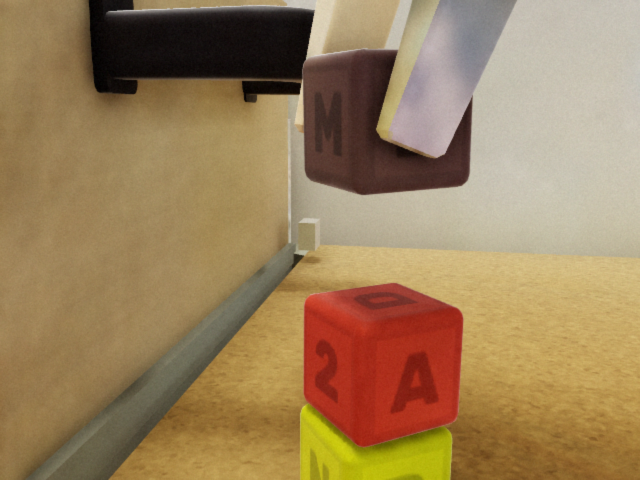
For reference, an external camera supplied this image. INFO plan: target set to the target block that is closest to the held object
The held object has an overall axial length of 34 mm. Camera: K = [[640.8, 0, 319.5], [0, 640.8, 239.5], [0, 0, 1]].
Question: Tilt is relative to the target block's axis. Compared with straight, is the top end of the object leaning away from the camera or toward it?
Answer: Toward
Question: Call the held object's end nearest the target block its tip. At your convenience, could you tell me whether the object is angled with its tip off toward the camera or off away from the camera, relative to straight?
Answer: Away
